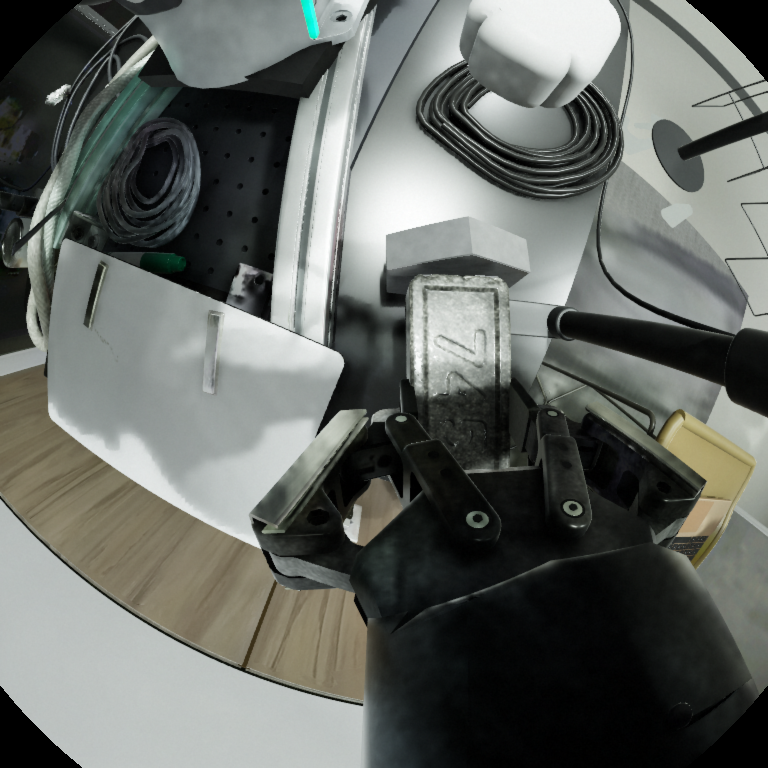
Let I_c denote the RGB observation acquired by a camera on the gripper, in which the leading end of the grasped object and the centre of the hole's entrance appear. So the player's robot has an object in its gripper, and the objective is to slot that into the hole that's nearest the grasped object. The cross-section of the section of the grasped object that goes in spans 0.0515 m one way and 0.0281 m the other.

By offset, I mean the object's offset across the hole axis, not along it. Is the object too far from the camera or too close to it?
Too close to the camera, by 31.7 mm.
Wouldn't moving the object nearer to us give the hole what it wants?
No
